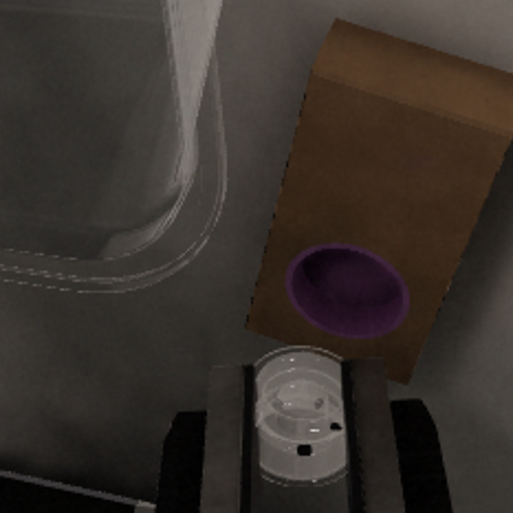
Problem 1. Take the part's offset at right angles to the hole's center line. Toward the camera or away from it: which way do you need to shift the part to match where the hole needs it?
Away
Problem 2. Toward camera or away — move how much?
3 mm away from the camera.
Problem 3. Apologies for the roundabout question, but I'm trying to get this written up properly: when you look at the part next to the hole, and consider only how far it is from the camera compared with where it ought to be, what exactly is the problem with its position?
It's too close to the camera
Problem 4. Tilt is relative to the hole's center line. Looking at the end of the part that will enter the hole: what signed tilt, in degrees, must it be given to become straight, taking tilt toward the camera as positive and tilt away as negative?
5.7°
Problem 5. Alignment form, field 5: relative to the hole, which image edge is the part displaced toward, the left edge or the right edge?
Left edge
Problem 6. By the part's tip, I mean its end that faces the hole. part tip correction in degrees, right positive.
10.0
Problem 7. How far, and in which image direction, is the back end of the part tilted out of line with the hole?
10.0° to the right
